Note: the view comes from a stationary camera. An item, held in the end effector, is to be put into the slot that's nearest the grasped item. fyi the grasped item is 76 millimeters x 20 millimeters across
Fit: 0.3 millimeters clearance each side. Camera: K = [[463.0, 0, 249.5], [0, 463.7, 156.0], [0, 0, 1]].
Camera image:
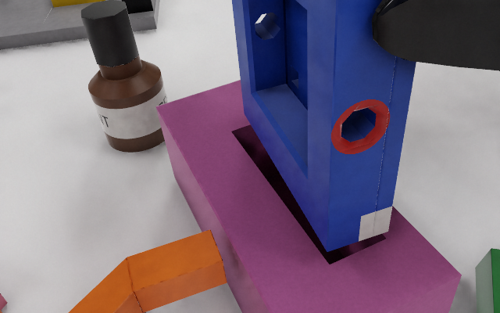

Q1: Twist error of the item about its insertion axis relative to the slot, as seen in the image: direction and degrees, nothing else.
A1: clockwise 6°
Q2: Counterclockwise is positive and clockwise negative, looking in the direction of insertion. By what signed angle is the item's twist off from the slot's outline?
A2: -6°
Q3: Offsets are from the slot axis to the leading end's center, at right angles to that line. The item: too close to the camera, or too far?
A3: Too close
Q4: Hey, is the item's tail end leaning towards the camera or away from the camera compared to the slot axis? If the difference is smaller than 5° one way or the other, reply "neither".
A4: neither
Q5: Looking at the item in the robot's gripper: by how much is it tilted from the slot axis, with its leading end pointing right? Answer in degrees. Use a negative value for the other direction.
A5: -1
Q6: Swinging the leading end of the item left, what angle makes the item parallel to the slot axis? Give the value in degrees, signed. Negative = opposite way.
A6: -1
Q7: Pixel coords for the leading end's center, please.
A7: (304, 163)
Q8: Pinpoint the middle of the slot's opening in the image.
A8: (297, 177)
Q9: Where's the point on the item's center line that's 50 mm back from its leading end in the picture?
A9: (303, 29)
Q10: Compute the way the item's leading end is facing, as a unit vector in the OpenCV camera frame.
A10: [0.08, 0.76, 0.64]
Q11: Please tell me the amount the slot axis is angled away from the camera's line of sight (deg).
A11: 47°
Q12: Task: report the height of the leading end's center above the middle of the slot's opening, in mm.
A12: 8.0 mm
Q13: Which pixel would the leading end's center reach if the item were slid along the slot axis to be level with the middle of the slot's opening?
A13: (305, 179)
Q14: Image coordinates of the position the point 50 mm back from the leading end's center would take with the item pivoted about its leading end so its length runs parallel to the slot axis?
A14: (302, 29)
